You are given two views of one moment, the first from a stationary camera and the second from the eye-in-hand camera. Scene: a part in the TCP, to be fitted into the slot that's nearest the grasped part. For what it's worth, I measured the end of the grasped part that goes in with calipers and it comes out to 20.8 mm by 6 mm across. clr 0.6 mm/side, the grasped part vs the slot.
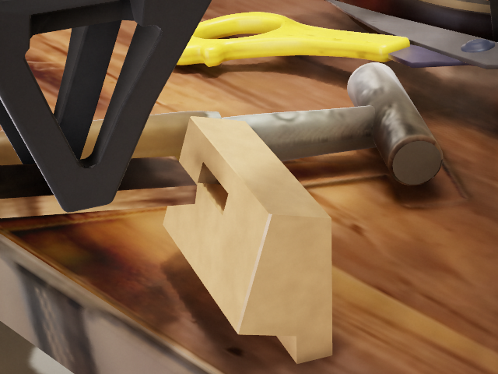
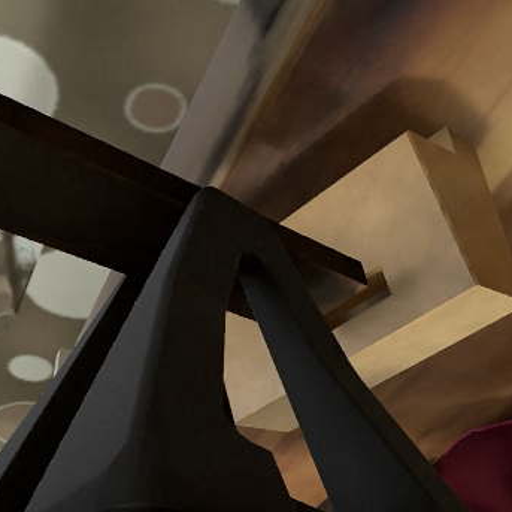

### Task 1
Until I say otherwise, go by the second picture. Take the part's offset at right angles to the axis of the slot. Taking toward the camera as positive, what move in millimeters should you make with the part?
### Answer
-2.1 mm

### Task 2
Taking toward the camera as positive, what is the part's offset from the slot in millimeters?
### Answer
2.1 mm

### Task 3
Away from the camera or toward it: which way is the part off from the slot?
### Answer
toward

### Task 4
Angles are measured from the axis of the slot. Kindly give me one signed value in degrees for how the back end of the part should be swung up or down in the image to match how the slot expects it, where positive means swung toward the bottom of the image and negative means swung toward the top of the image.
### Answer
+4.9°

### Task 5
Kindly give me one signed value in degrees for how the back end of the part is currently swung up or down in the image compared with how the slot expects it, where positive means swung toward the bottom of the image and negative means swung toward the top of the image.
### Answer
-4.9°

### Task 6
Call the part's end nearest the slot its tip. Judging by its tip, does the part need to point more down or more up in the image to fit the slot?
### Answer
up

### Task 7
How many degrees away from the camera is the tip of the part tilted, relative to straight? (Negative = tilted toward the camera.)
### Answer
-5.8°

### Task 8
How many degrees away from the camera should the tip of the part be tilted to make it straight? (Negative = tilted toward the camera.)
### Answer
5.8°
